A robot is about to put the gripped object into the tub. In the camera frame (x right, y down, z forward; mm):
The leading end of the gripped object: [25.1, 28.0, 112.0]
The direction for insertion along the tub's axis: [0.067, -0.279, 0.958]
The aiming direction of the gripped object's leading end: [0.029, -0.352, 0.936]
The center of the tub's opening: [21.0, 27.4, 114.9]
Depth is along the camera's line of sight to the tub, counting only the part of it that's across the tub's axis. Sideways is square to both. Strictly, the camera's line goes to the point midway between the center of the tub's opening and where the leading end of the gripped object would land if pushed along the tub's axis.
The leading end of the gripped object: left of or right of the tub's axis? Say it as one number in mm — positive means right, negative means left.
+4.2

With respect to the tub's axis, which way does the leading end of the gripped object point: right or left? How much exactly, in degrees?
Left, 0.9°

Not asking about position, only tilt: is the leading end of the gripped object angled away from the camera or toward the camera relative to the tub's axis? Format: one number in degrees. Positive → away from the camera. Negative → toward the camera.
-4.8
